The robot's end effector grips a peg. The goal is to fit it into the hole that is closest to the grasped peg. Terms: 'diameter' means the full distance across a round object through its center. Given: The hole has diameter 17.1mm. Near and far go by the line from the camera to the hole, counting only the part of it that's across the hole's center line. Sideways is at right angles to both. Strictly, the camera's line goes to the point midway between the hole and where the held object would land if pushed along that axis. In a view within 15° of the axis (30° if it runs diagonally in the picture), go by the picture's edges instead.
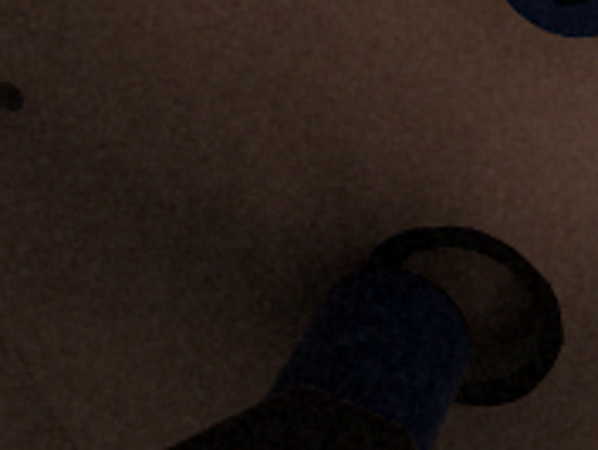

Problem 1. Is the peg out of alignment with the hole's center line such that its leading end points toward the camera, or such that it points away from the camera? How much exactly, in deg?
1 degree away

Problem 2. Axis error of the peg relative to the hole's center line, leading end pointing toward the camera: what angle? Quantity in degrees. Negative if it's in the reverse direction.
-1
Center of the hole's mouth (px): (459, 319)
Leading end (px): (396, 332)
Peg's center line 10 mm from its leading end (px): (366, 389)
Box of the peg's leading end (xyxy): [320, 264, 473, 398]
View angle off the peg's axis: 38 degrees
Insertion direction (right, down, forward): [0.28, -0.51, 0.81]
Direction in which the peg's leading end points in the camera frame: [0.27, -0.51, 0.82]
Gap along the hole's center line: 4.9 mm
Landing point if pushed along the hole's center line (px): (410, 307)
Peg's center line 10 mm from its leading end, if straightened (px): (365, 389)
